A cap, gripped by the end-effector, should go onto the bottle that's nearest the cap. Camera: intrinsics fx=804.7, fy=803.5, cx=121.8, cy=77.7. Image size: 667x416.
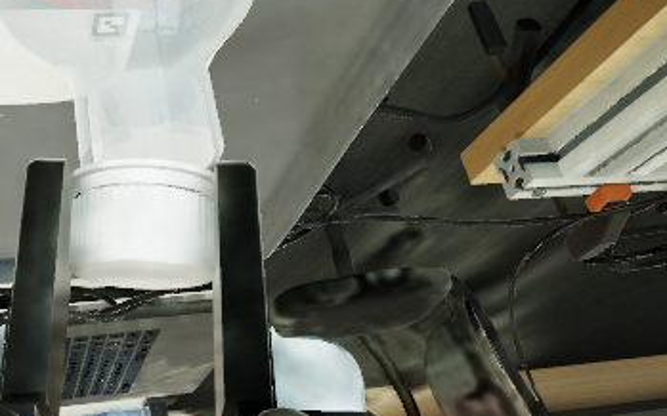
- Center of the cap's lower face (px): [146, 181]
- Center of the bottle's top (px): [155, 162]
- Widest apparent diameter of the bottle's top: 121 px
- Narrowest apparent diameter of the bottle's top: 54 px
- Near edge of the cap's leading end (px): [139, 155]
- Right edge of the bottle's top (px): [215, 152]
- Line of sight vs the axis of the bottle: 64 degrees
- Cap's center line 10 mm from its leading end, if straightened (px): [154, 235]
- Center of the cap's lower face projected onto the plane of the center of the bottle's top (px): [141, 155]
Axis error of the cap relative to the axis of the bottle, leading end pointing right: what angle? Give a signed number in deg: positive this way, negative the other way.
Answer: +10
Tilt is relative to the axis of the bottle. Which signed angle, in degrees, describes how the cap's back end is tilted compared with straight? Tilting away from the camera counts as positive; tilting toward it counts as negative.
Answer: +6°
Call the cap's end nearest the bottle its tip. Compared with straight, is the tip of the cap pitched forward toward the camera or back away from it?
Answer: The tip is pitched forward toward the camera.
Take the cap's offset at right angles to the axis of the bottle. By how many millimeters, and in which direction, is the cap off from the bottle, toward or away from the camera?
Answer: 4 mm toward the camera
